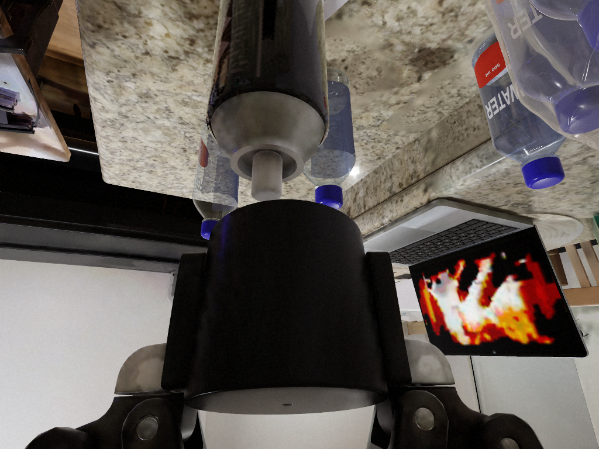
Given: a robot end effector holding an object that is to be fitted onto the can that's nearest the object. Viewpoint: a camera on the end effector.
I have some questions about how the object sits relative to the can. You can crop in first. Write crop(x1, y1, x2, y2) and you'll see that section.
crop(190, 100, 450, 360)
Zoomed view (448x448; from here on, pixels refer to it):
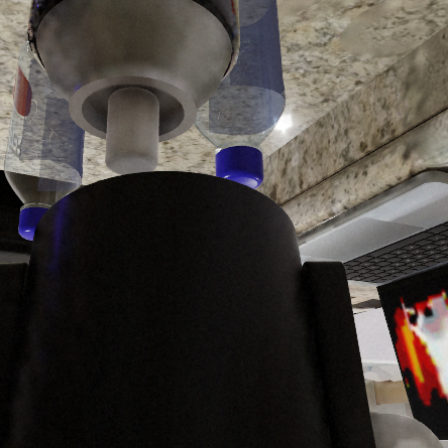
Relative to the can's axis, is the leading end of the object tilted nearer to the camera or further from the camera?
Further
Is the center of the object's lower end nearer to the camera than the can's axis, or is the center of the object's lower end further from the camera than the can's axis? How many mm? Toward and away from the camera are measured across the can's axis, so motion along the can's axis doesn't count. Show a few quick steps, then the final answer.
Leading end at (166, 253), can at (131, 167)
Gap along the axis ≈ 22.7 mm
Pushed straight on, it lands at (167, 152)
Its miss has a component of 16.1 px nearer to the camera
Scale that way ≈ 2.06 px/mm
Offset = 16.1 / 2.06 = 7.8 mm
=> 7.8 mm nearer
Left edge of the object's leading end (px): (34, 251)
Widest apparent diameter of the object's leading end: 263 px
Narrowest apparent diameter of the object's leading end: 141 px
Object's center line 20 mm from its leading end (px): (167, 349)
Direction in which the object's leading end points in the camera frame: [-0.03, -0.81, 0.59]
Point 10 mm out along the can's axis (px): (130, 208)
